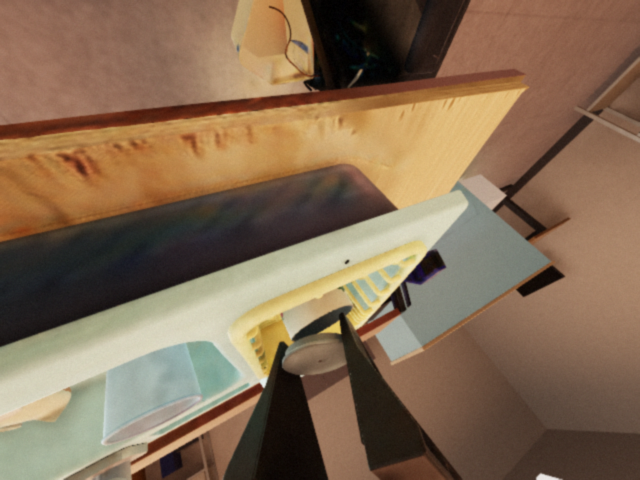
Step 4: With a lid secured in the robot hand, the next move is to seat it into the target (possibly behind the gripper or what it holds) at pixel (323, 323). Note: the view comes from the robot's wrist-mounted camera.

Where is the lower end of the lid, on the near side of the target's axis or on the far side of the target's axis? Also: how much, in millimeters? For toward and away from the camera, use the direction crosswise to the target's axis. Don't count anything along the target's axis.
Can't tell exactly from this view: somewhere between 3.0 mm to the far side and 16.0 mm to the far side. I'd look again from closer, or from another side.
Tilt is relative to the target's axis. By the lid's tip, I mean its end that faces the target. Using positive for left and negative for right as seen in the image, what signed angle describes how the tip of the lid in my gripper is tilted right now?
-15°
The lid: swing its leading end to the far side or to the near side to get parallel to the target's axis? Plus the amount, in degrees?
Near side, 17°
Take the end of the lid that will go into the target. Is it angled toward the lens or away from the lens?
Away from the lens
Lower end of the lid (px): [318, 348]
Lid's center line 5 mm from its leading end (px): [319, 356]
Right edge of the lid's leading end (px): [349, 340]
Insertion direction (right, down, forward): [-0.46, -0.75, 0.47]
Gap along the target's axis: 10.5 mm
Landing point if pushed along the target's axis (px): [310, 333]
